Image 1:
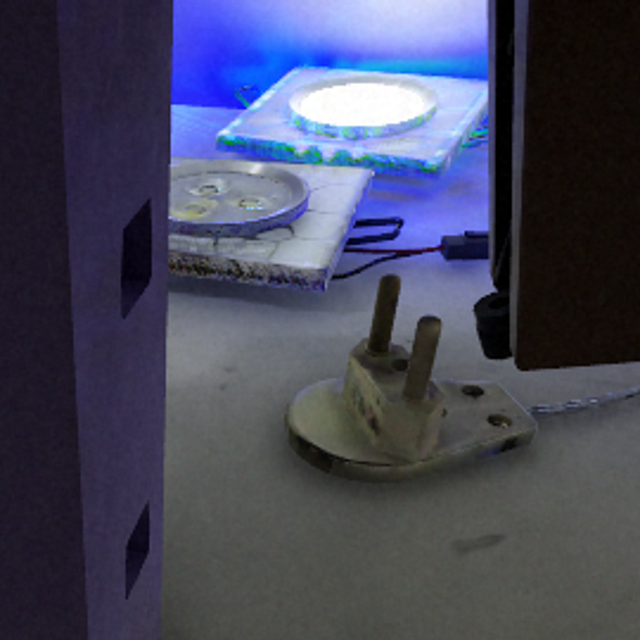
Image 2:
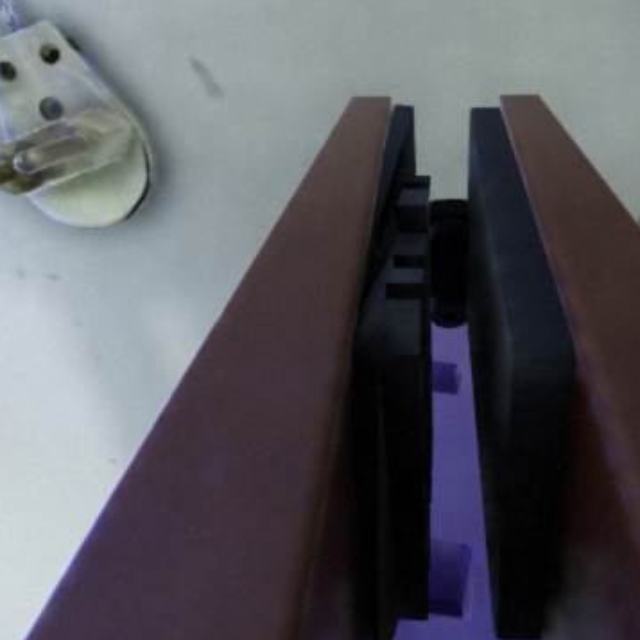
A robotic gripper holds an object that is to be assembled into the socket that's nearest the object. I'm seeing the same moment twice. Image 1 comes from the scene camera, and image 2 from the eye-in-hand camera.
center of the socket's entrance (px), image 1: (137,258)
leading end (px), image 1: (476,331)
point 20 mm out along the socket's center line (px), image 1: (325,276)
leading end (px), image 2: (448,313)
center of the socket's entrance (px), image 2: (431,573)
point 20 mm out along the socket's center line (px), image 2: (452,445)
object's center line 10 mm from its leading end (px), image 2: (449,258)
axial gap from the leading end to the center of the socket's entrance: 34.8 mm
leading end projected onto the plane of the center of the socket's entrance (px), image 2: (415,536)
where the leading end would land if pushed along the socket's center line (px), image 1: (143,292)
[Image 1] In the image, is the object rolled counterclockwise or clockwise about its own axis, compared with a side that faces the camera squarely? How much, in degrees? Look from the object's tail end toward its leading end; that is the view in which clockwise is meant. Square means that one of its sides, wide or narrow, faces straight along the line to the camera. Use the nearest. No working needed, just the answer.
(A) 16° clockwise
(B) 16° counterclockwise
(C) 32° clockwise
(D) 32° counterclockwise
D
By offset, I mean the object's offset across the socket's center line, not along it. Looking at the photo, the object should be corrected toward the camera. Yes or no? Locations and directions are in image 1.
Yes
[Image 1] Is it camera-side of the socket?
No.
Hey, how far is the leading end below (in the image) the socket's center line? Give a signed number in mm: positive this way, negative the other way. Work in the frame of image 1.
3.8
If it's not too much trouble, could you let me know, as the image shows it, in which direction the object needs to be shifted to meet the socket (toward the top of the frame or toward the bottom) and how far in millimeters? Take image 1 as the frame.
Toward the top of the frame, 3.8 mm
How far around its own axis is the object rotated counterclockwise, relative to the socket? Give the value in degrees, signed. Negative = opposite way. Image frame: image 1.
4
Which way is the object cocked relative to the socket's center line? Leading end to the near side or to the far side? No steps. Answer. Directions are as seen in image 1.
far side
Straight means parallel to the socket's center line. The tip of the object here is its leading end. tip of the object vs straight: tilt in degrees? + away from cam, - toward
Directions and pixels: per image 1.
+5°
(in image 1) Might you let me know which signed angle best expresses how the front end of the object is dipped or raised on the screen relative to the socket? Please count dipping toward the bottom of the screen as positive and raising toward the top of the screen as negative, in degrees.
+25°
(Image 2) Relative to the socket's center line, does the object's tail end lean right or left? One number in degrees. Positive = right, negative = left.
-4
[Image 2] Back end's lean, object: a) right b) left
b
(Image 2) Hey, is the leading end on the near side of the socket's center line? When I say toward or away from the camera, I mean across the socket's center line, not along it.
no
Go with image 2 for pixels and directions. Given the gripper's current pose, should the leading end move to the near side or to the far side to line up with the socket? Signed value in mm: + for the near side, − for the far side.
5.2
